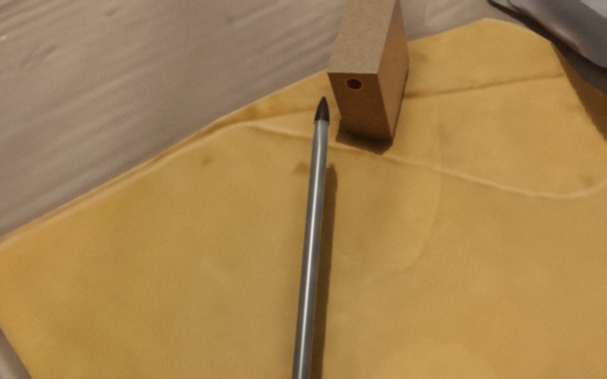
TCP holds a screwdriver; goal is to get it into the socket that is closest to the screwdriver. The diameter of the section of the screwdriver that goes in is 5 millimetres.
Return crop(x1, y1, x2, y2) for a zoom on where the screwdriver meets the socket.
crop(280, 40, 420, 180)
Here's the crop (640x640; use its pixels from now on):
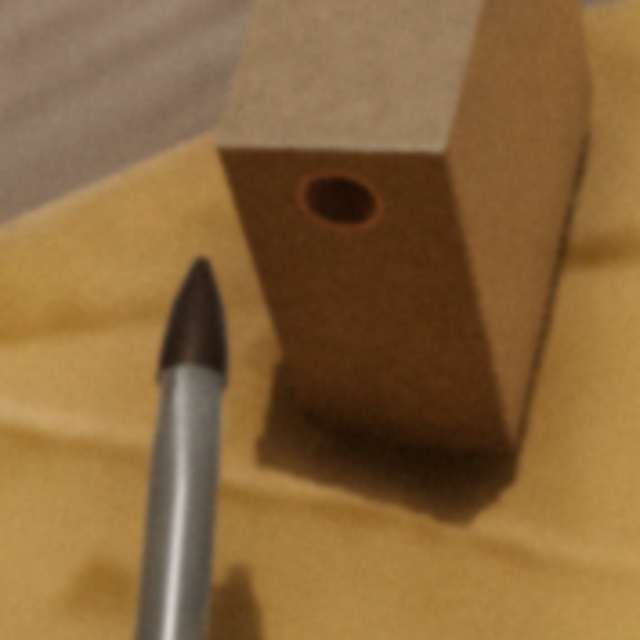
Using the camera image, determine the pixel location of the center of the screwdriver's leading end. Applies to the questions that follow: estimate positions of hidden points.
[201, 262]
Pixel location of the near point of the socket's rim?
[347, 177]
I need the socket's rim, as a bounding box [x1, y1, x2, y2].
[303, 175, 377, 225]
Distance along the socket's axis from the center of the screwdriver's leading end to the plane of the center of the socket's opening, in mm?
9.6 mm
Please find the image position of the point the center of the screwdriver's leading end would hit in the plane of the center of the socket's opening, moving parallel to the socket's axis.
[231, 161]
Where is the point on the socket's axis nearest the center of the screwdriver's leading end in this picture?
[312, 301]
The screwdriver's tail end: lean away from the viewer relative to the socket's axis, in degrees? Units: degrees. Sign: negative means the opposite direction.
4.1
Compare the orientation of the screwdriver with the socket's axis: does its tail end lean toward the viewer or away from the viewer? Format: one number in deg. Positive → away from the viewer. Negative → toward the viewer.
4.1
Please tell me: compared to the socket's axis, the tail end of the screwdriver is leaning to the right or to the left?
Right
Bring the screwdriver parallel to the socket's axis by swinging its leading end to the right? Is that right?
Yes
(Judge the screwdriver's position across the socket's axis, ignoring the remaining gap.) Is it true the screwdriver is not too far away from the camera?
Yes
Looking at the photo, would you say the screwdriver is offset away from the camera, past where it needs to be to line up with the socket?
No
